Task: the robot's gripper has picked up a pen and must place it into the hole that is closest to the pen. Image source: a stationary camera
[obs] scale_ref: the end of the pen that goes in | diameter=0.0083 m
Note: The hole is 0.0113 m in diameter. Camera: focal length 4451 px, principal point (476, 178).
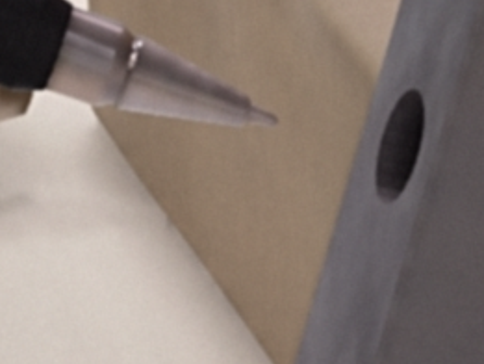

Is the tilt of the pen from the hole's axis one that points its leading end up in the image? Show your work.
Leading end at (277, 122)
20 mm back along its center line: (79, 54)
If it were straight, that would be at (81, 71)
The difference has a component of 16.1 px up in the image
At about 10.56 px/mm, that's 16.1 / 10.56 = 1.5 mm
Its tail end leans asin(1.5 / 20) = 4° that way, so its leading end points down in the image
Final answer: No
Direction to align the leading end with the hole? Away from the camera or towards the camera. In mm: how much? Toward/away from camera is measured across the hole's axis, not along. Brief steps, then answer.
Leading end at (277, 122), hole at (399, 146)
Gap along the axis ≈ 10.0 mm
Pushed straight in, it lands at (372, 147)
Its miss has a component of 26.6 px away from the camera
Scale that way ≈ 3.49 px/mm
Offset = 26.6 / 3.49 = 7.6 mm
Final answer: Towards, 7.6 mm
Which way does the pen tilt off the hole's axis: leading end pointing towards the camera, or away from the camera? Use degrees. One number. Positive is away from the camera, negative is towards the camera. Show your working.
If it were straight, the pen would be seen about 72° from end-on
It's seen about 84° from end-on
Its tail end leans 84 - 72 = 12° away from the camera, so its leading end points towards the camera
Final answer: -12
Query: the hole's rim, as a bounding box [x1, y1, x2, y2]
[375, 88, 424, 204]
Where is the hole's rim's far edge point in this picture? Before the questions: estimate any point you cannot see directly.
(380, 141)
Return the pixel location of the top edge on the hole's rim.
(414, 88)
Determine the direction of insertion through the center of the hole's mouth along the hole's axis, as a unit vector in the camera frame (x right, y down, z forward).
[0.90, 0.24, 0.36]
